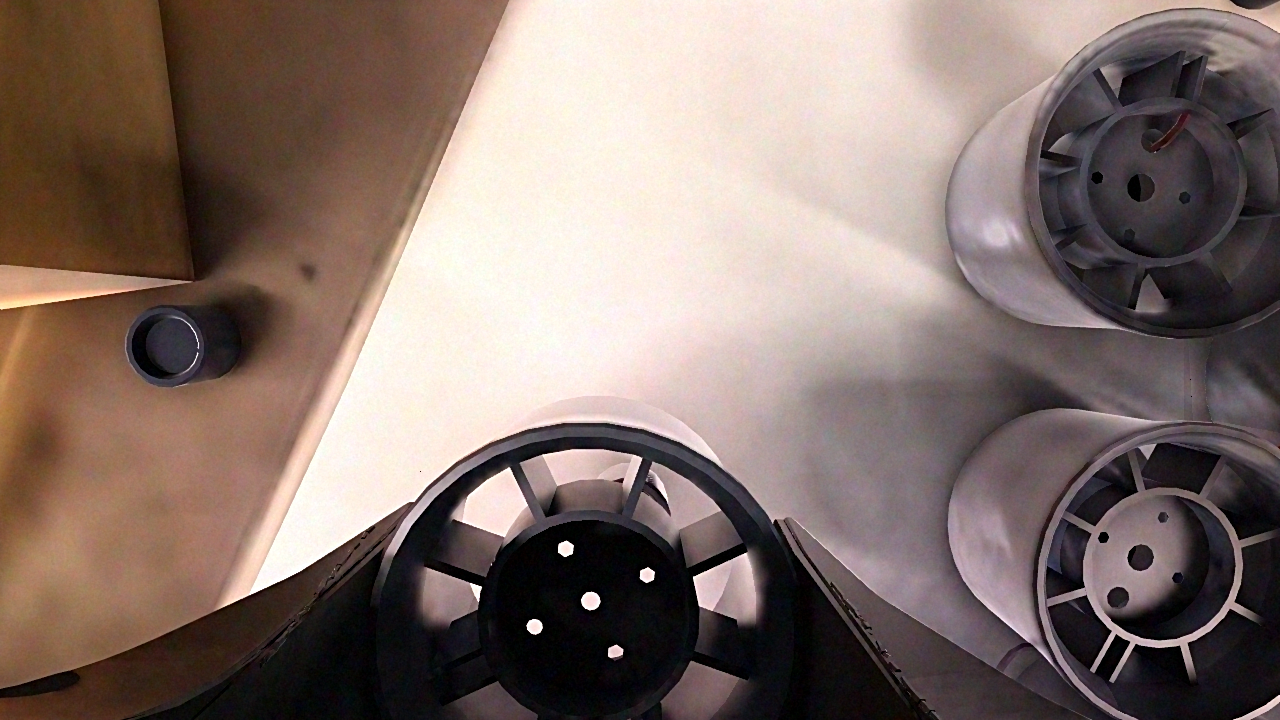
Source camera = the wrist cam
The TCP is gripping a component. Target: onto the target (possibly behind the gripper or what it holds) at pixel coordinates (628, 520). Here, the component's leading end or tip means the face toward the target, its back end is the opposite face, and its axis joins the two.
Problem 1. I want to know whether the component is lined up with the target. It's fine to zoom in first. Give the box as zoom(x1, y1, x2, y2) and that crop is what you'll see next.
zoom(430, 220, 930, 720)
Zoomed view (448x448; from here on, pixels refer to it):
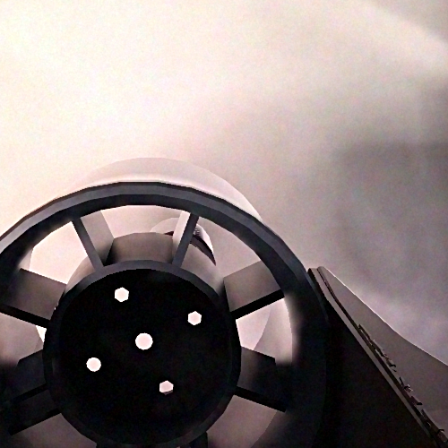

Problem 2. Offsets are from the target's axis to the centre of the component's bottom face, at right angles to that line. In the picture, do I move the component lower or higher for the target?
Move it lower in the picture.

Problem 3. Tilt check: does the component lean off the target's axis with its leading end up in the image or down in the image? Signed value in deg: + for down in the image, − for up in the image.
-1

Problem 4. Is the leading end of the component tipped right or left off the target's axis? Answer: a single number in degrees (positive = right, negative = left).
0

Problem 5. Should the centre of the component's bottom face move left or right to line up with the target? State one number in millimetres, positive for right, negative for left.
+5.6

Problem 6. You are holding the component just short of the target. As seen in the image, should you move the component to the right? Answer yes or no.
Yes

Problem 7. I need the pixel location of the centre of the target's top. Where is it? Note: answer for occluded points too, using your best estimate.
(178, 269)

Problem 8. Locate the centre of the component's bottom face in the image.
(150, 285)

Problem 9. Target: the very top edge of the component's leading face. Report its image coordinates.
(150, 156)

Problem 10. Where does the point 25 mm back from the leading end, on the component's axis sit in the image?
(146, 324)

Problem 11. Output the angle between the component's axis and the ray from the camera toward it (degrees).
15

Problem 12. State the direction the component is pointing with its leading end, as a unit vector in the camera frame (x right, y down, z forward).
[-0.01, -0.08, 1.00]

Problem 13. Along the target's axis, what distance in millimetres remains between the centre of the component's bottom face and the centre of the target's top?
Hard to tell when looking along the axis: roughly 19 to 40 mm. A side view would settle it.

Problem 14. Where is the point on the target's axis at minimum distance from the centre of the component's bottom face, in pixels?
(178, 298)
